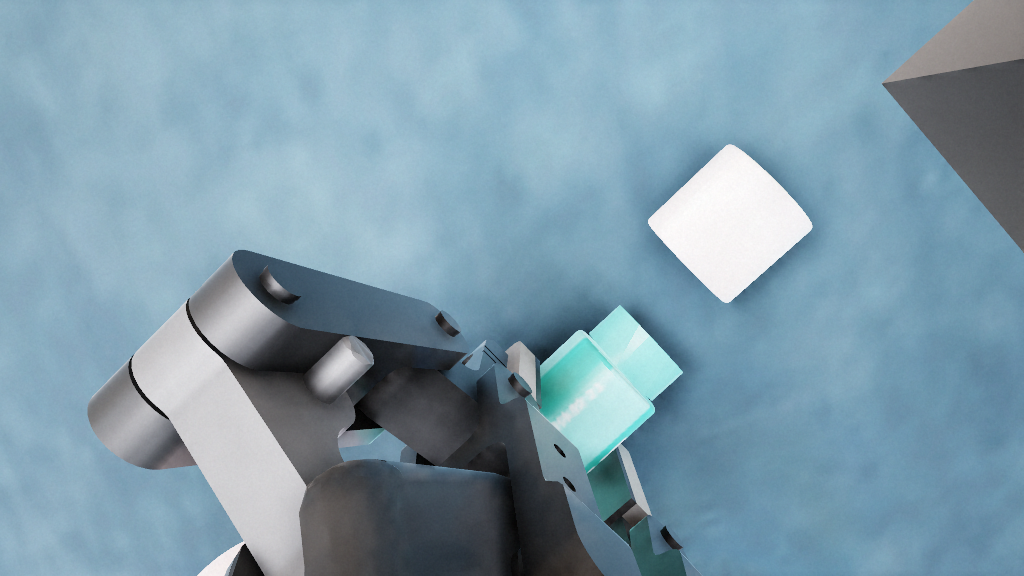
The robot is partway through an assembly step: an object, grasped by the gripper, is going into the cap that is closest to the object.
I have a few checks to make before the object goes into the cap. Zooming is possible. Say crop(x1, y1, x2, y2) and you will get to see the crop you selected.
crop(490, 140, 840, 490)
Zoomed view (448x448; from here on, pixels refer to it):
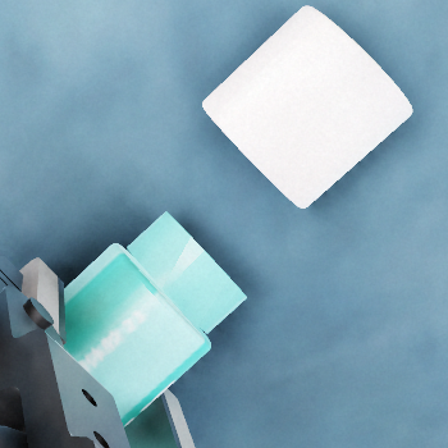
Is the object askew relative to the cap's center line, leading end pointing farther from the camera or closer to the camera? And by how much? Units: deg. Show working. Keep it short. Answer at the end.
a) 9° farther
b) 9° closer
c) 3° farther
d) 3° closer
Leading end at (206,253)
20 mm back along its center line: (124,328)
If it were straight, that would be at (126,325)
The difference has a component of 4.3 px closer to the camera
At about 1.39 px/mm, that's 4.3 / 1.39 = 3.1 mm
Its rear end leans asin(3.1 / 20) = 9° that way, so its leading end points farther from the camera
=> a
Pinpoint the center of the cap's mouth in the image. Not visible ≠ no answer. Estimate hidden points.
(251,156)
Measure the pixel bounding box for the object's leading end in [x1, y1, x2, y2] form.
[166, 211, 247, 296]
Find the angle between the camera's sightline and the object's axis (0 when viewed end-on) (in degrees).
89°
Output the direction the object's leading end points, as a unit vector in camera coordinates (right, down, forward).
[0.72, -0.69, -0.08]
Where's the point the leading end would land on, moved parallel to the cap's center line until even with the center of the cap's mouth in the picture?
(280,187)
